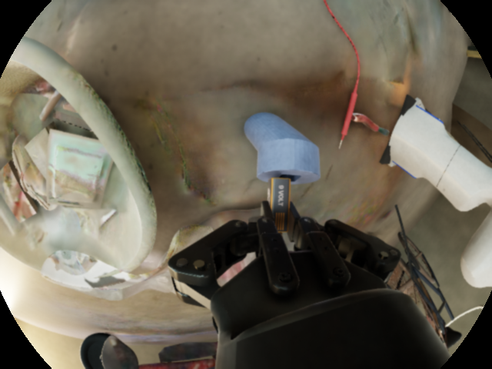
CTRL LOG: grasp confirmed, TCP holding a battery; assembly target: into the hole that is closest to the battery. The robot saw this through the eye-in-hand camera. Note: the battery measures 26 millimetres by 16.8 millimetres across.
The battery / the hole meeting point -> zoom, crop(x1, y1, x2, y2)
crop(220, 160, 330, 270)
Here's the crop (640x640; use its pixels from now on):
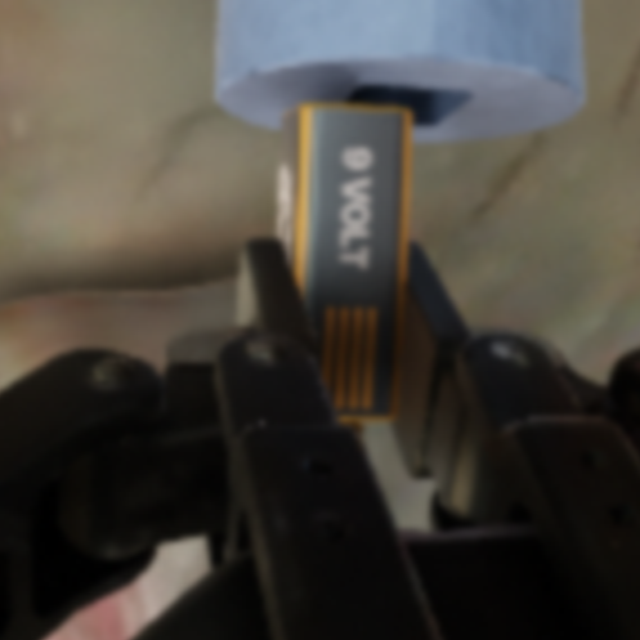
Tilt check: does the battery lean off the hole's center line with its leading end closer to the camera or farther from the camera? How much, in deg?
8° closer
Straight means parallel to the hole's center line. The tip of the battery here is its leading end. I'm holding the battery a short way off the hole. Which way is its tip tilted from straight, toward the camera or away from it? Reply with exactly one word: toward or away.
toward
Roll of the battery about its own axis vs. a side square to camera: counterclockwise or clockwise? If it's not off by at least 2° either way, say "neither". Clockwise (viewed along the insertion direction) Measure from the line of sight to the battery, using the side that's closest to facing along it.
clockwise
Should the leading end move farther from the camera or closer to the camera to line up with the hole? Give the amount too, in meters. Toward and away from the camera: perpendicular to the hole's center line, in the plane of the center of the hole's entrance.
Hard to tell from this view: somewhere between 0.0010 m closer and 0.0130 m farther. A closer look or another angle would help.
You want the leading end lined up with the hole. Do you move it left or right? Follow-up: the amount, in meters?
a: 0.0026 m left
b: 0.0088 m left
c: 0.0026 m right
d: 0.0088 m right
d
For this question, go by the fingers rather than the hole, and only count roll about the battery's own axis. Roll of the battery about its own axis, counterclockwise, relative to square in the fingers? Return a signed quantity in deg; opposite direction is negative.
1
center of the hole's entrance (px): [399, 107]
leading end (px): [343, 111]
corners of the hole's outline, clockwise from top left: [359, 83], [480, 91], [432, 127], [328, 121]
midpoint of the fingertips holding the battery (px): [326, 294]
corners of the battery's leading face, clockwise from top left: [278, 114], [300, 102], [417, 107], [379, 118]
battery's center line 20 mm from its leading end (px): [338, 242]
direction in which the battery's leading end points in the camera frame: [0.04, -1.00, 0.04]
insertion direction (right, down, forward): [0.06, -0.98, 0.18]
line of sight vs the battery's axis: 86°
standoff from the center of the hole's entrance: 0.0029 m
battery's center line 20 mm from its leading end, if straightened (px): [339, 242]
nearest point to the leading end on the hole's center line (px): [399, 125]
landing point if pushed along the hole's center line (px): [343, 92]
